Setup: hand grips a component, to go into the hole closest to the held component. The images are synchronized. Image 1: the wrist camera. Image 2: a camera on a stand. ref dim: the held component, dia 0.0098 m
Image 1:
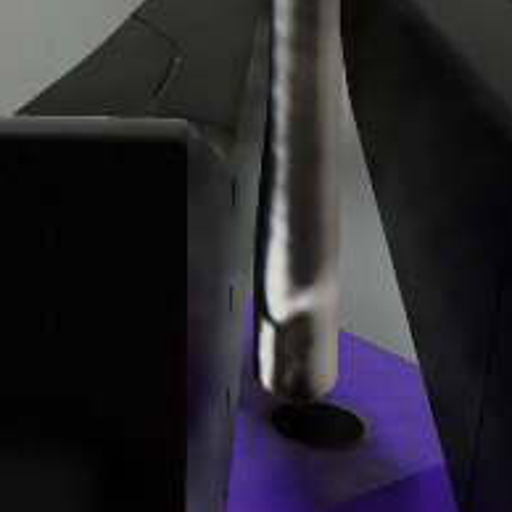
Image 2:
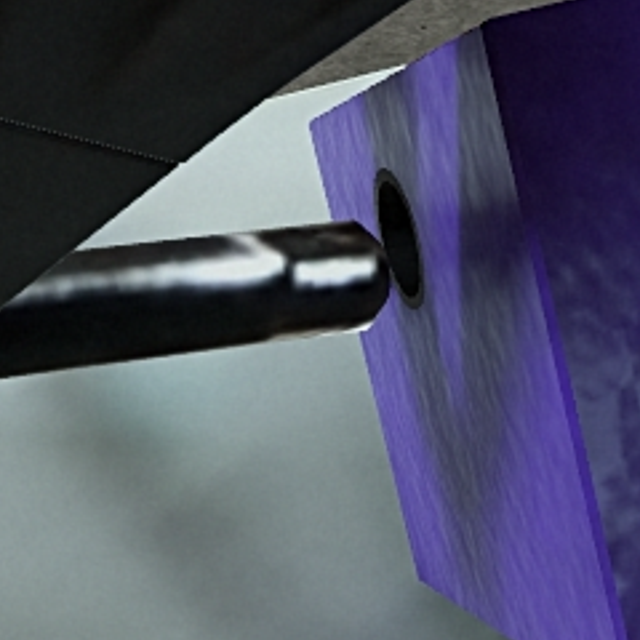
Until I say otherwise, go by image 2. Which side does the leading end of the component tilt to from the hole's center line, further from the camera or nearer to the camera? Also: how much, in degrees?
further, 7°
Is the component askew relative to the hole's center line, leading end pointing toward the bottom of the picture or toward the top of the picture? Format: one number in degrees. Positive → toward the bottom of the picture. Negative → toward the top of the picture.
7
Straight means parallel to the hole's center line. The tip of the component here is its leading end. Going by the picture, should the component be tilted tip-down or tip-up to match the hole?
tip-up
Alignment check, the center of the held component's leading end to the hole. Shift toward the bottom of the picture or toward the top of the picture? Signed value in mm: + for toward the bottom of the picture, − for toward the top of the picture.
-2
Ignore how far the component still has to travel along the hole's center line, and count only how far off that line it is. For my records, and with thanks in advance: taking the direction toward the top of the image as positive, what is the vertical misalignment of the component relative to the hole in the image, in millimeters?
-2 mm
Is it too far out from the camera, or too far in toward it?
Too far in toward the camera, 1 mm.
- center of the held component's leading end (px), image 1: (294,389)
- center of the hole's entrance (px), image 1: (316,422)
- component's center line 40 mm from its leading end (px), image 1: (299,44)
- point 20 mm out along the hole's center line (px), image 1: (319,235)
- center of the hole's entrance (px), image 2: (398,239)
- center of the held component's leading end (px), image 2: (377,272)
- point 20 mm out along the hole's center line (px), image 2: (186,294)
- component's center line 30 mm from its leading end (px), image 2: (47,313)
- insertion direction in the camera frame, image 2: [0.95, -0.27, 0.16]
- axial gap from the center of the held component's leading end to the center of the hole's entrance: 3 mm
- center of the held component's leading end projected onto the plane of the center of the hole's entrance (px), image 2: (408,264)
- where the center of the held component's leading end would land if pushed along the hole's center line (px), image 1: (293,417)
